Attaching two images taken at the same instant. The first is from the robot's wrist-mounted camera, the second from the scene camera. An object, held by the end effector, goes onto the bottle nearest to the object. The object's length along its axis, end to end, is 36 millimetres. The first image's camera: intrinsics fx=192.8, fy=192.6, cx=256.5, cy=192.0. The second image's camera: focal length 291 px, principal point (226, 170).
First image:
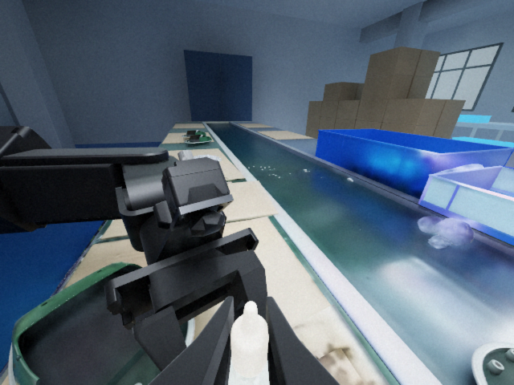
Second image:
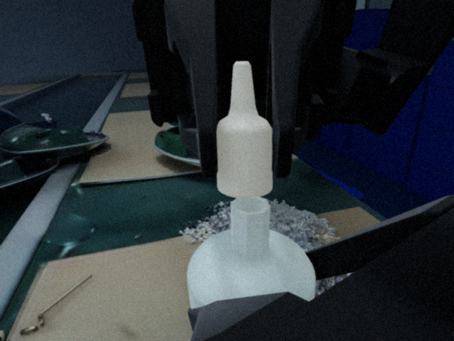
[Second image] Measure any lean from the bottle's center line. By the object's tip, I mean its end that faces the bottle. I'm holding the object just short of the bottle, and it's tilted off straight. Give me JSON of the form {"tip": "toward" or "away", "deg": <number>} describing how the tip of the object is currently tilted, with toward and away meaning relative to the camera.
{"tip": "toward", "deg": 2}
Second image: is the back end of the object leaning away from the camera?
yes
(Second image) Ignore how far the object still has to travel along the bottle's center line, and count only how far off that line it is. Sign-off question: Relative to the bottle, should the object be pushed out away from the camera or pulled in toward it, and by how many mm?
Out away from the camera, 1.8 mm
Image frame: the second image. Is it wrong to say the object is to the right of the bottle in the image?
Yes
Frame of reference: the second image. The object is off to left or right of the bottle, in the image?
Left
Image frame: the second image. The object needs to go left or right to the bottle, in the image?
Right
